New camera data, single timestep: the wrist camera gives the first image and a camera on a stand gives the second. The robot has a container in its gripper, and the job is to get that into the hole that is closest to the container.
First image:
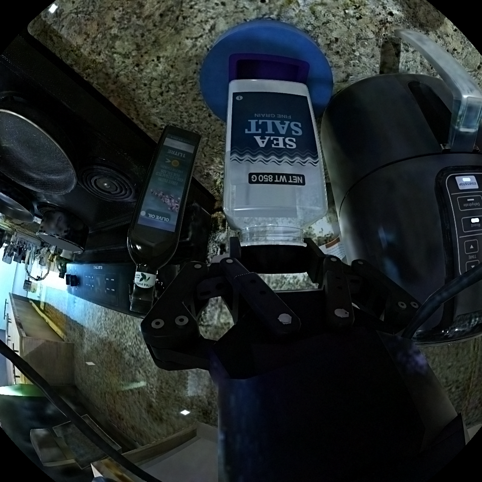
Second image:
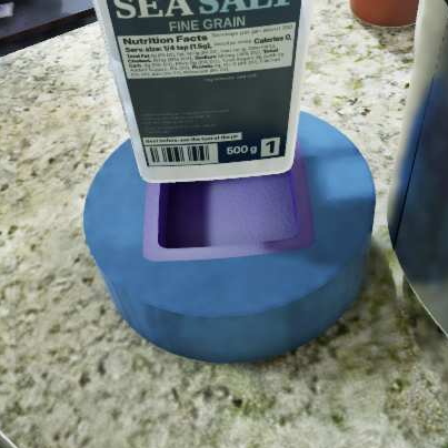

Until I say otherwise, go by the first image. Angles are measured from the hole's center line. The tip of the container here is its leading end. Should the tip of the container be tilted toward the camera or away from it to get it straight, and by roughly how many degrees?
Away from the camera, 13°
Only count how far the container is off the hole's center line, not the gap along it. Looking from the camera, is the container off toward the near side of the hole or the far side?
Near side
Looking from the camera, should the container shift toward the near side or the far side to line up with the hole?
Far side
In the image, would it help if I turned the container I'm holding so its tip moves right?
Yes
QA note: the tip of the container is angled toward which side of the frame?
Left
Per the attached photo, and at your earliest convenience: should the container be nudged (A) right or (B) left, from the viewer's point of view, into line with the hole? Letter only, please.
A
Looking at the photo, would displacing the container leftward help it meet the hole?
No
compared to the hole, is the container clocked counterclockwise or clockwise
counterclockwise
